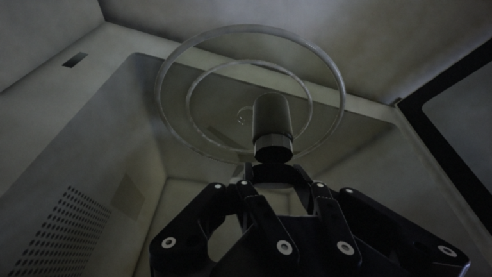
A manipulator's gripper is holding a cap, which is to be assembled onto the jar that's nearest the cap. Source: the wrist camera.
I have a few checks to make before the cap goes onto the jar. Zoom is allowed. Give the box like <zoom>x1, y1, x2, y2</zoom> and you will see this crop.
<zoom>220, 110, 320, 210</zoom>
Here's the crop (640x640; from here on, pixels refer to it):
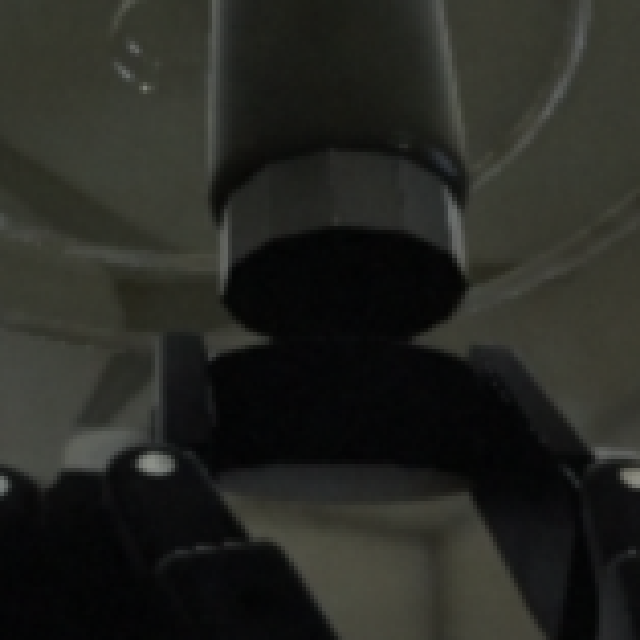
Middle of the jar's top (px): (343, 294)
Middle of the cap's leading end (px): (333, 371)
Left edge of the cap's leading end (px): (197, 372)
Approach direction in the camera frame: [0.04, -0.80, 0.60]
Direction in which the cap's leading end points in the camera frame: [0.03, -0.91, 0.41]
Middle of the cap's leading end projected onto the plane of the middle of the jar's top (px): (331, 326)
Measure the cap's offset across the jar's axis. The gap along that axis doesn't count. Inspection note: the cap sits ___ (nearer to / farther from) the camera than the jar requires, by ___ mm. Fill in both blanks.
Farther from, 9.9 mm
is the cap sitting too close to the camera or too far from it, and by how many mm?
too far from the camera, 9.9 mm
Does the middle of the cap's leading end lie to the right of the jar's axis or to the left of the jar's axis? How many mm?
Left, 2.1 mm
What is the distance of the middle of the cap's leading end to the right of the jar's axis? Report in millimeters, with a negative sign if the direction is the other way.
-2.1
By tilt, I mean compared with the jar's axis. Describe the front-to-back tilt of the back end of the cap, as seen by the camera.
Leaning away from the camera
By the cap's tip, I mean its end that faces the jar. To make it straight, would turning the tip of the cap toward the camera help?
No
